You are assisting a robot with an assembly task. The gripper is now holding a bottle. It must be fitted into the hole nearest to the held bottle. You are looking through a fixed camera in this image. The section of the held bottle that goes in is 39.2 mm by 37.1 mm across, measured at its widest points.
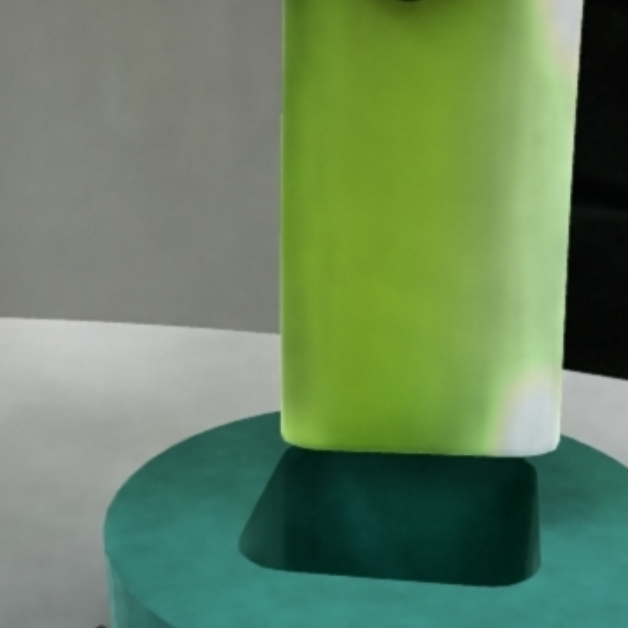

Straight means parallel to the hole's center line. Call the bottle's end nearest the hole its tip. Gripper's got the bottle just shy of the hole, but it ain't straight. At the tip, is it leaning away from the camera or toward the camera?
Toward
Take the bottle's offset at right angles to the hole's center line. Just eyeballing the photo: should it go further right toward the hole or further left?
It should go further left.
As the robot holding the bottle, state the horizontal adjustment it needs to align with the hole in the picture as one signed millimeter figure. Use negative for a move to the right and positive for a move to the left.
+3.3 mm
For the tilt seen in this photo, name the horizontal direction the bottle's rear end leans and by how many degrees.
Left, 2°
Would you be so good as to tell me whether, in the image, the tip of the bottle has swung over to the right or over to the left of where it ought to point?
It has swung 2° over to the right.
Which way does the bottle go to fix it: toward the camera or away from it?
Toward the camera, 11.9 mm.
